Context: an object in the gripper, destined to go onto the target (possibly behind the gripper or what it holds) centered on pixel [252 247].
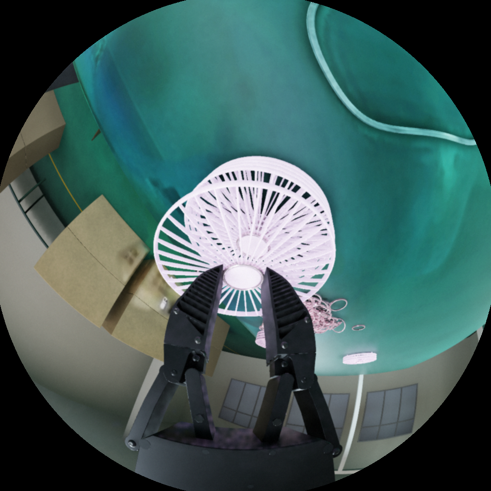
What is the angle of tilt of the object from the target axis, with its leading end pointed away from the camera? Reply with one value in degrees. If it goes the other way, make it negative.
8.5

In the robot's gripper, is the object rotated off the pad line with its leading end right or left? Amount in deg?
0.1 deg right

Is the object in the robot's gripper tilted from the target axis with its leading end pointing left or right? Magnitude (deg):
12.1 deg left

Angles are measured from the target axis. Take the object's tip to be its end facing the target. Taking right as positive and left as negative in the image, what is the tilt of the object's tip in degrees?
-12.1°
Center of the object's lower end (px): (243, 267)
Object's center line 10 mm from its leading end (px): (243, 276)
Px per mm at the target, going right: 1.1
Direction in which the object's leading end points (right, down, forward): [0.03, -0.65, 0.76]
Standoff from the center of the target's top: 0.0245 m
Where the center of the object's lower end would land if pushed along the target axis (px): (251, 245)
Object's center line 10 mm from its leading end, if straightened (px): (240, 277)
